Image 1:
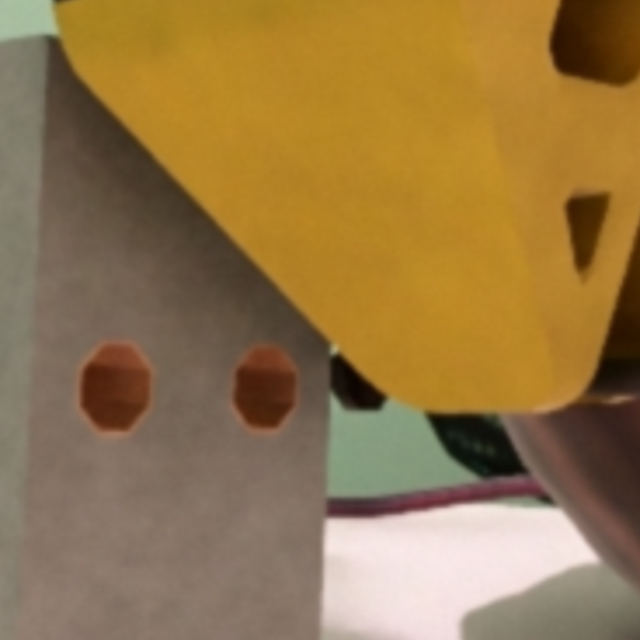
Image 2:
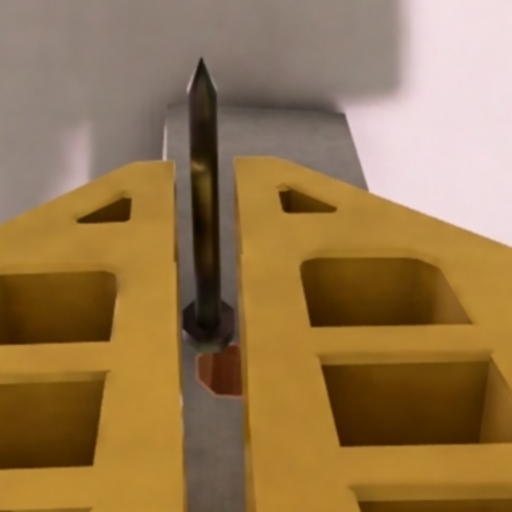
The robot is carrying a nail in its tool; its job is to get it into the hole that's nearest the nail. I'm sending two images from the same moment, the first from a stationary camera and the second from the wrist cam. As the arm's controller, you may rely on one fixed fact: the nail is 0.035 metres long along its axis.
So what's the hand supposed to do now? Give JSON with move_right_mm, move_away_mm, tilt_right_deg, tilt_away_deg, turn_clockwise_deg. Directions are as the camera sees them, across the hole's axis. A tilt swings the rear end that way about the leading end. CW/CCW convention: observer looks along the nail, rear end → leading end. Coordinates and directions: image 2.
{"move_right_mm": 2.4, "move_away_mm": 2.0, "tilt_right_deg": 5, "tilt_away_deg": 5, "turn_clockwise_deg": 0}
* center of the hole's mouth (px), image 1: (265, 388)
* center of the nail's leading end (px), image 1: (354, 374)
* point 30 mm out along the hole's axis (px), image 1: (570, 428)
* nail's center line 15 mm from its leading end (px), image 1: (518, 375)
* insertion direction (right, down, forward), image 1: [-0.55, 0.02, 0.83]
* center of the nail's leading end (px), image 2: (208, 329)
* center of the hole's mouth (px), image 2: (227, 369)
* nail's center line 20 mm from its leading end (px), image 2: (204, 182)
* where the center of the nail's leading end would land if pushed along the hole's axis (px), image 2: (204, 381)
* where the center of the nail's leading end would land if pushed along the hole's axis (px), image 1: (290, 367)
